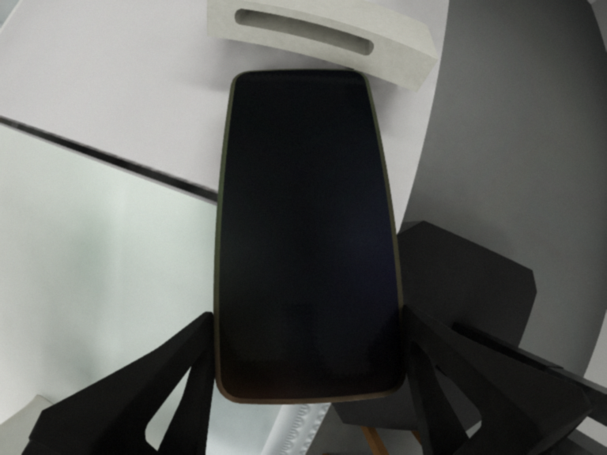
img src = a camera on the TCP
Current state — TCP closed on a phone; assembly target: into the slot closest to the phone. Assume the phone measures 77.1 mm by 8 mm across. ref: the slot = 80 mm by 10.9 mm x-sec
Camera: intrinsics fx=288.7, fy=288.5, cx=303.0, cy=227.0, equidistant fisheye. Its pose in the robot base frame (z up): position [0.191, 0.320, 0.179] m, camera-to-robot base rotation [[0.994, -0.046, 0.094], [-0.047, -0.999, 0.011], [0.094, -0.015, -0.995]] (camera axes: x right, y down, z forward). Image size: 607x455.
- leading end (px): [299, 71]
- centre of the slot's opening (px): [303, 29]
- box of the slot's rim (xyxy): [234, 7, 376, 57]
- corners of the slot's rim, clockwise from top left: [235, 7], [376, 42], [369, 57], [234, 23]
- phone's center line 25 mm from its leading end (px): [301, 102]
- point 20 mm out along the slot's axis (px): [296, 45]
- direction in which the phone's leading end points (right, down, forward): [-0.03, -0.96, 0.29]
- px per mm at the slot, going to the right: 1.8
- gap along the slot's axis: 11.5 mm
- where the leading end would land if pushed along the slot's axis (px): [303, 61]
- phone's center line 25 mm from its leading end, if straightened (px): [290, 97]

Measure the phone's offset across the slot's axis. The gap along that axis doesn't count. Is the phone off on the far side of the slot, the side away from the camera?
Yes

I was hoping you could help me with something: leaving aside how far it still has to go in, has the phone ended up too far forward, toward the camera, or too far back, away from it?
back

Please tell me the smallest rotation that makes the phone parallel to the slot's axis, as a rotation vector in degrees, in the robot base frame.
[-7, -3, -13]

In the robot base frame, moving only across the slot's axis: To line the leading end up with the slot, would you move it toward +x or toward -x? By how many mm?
1.4 mm -x

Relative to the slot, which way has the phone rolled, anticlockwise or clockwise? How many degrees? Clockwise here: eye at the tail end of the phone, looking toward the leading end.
10° anticlockwise

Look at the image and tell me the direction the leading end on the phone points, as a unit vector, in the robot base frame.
[0.04, 0.96, -0.28]

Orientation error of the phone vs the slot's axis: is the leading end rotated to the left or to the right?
left

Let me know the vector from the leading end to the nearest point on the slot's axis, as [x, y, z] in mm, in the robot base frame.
[-1.4, 9.4, 20.3]

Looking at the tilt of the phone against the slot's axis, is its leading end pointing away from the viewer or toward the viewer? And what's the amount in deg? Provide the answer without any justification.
4° toward

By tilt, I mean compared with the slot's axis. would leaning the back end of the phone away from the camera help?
no
